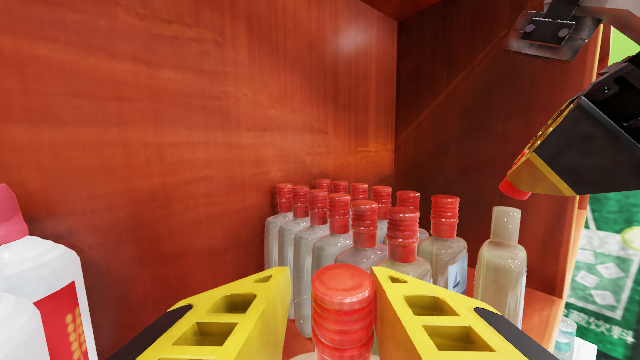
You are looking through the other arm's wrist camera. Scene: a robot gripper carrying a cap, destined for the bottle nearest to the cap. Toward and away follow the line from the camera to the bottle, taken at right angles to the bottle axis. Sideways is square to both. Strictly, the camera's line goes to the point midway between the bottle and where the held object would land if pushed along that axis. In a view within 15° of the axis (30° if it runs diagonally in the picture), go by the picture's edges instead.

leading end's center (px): (511,192)
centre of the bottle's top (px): (506,209)
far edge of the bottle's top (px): (506,206)
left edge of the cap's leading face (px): (498,187)
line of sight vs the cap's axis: 69°
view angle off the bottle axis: 78°
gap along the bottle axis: 12.8 mm
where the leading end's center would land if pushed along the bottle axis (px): (510,206)
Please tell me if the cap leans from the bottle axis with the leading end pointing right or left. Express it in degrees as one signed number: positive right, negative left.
-24
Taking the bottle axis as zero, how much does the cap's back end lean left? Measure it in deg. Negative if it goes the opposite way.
-24
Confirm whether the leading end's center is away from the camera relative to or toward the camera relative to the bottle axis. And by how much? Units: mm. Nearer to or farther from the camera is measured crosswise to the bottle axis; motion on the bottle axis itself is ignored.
Can't tell exactly from this view: somewhere between 1.0 mm away and 18.0 mm away. A closer look or another angle would help.
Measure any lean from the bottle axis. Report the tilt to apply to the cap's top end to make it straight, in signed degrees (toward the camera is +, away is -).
-14°
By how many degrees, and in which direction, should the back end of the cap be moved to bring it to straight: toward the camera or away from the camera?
14°, away from the camera
